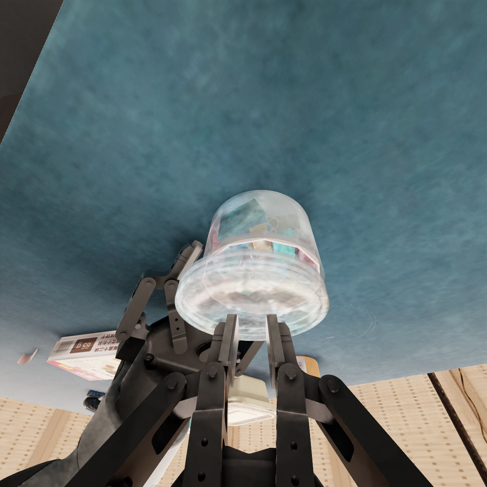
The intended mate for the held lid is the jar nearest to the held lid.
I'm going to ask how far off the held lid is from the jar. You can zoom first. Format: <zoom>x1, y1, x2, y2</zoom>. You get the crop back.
<zoom>140, 160, 420, 440</zoom>
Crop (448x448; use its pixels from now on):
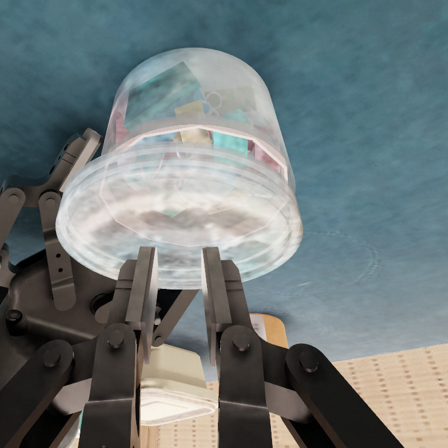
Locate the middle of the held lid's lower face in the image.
(177, 218)
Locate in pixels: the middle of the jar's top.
(194, 196)
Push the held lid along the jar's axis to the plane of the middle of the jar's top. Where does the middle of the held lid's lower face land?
(178, 186)
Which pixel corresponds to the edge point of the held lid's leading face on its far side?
(179, 266)
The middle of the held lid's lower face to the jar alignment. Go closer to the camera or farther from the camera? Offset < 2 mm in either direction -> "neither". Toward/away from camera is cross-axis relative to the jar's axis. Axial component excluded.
farther
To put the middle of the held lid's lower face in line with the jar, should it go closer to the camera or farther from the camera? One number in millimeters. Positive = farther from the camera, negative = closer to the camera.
7
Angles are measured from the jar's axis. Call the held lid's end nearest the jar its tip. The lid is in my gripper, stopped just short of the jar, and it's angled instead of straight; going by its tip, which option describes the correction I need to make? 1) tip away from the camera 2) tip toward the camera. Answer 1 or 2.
1
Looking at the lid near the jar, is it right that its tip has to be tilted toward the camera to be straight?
No
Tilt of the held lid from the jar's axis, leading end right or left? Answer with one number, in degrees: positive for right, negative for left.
0
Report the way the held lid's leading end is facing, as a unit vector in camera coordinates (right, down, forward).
[0.03, -0.72, 0.69]
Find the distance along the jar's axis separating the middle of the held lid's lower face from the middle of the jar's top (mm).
18
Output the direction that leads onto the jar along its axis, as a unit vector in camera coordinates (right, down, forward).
[0.04, -0.67, 0.74]
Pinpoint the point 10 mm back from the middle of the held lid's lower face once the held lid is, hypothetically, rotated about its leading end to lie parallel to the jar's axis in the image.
(177, 238)
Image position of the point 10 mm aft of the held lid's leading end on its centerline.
(177, 239)
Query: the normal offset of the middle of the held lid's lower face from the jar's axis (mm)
11
